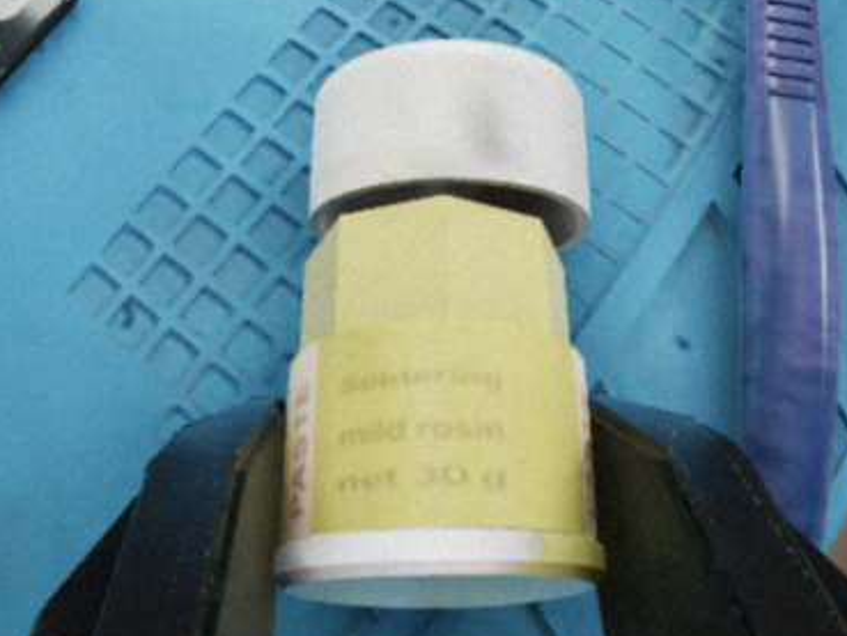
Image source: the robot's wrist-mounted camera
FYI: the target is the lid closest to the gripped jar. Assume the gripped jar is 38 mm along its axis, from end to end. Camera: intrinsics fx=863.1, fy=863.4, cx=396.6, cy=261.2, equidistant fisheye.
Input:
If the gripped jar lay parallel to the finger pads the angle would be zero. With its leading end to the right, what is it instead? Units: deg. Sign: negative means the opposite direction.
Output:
1
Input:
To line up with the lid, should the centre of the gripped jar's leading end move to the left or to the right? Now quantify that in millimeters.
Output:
2 mm right
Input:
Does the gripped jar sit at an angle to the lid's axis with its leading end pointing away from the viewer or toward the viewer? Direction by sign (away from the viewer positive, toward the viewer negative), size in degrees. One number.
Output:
12
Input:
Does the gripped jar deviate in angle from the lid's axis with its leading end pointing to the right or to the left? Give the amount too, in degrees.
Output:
1° left
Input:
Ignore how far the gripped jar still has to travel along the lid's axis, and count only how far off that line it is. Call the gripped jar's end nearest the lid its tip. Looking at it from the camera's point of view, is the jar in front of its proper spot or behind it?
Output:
front
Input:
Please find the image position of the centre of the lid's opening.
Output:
(449, 230)
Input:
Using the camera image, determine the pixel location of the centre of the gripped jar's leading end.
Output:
(435, 264)
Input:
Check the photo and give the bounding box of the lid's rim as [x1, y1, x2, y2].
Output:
[320, 182, 579, 265]
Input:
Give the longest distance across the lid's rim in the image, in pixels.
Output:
259
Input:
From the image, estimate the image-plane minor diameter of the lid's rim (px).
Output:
84
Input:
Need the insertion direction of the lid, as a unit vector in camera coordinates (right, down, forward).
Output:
[0.01, -0.96, 0.28]
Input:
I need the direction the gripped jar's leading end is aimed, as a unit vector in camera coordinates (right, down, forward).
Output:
[0.00, -0.88, 0.47]
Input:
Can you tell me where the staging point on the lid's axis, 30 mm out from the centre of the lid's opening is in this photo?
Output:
(449, 478)
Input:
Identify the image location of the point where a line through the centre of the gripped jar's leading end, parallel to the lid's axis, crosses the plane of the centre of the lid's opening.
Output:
(435, 223)
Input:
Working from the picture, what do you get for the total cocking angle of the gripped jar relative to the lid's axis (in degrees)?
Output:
12
